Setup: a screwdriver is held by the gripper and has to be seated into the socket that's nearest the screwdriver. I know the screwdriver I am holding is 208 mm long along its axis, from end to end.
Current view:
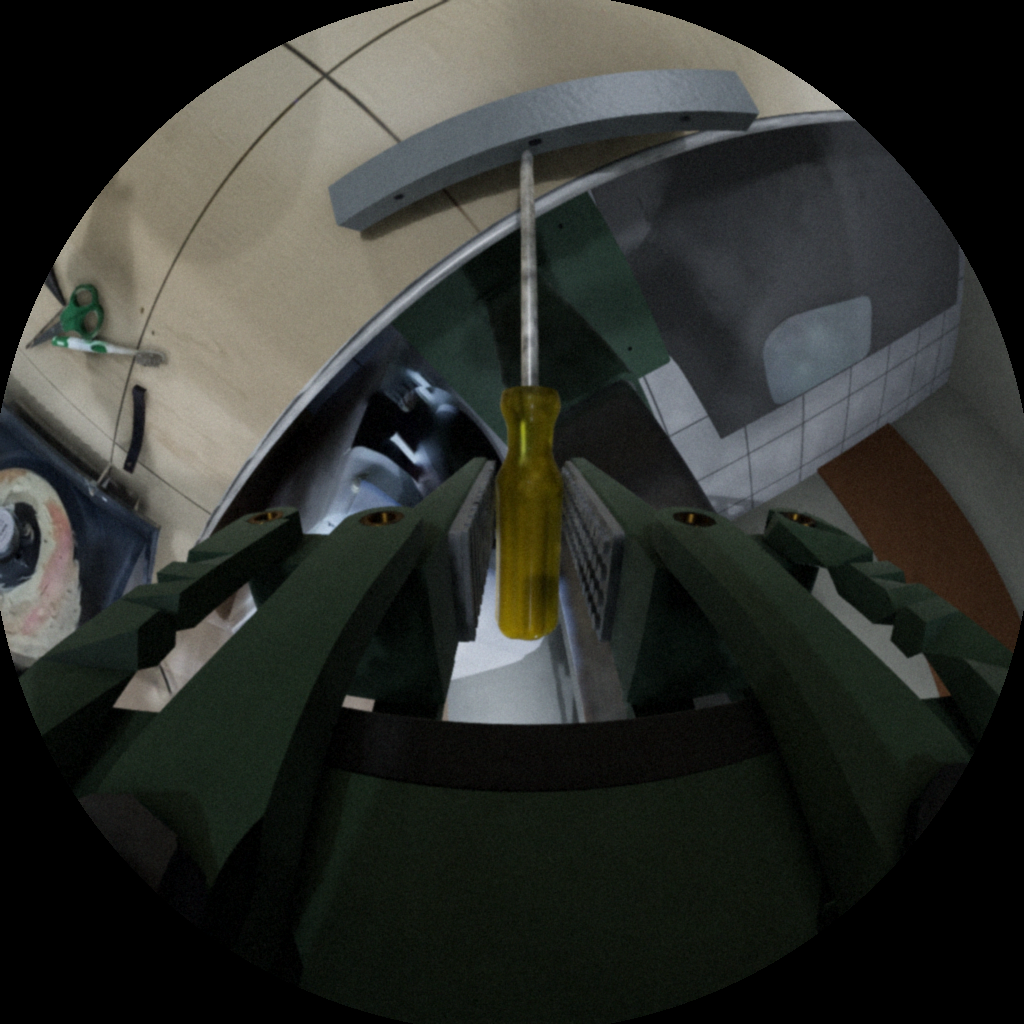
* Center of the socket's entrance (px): (535, 142)
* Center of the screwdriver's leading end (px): (527, 150)
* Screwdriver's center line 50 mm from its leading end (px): (528, 220)
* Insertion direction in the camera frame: [-0.27, -0.88, -0.39]
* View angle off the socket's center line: 57°
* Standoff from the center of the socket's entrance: 2.7 mm
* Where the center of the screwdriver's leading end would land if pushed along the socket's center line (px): (525, 146)

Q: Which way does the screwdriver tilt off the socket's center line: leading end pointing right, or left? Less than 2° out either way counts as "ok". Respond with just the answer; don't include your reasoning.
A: Right

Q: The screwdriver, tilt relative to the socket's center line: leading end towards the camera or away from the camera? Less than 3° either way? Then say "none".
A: Away

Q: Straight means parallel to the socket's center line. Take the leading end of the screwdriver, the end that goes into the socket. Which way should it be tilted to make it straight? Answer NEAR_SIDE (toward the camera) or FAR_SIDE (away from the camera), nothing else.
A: NEAR_SIDE

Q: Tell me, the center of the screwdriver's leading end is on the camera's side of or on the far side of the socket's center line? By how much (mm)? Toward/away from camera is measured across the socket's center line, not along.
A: Far side, 1.4 mm
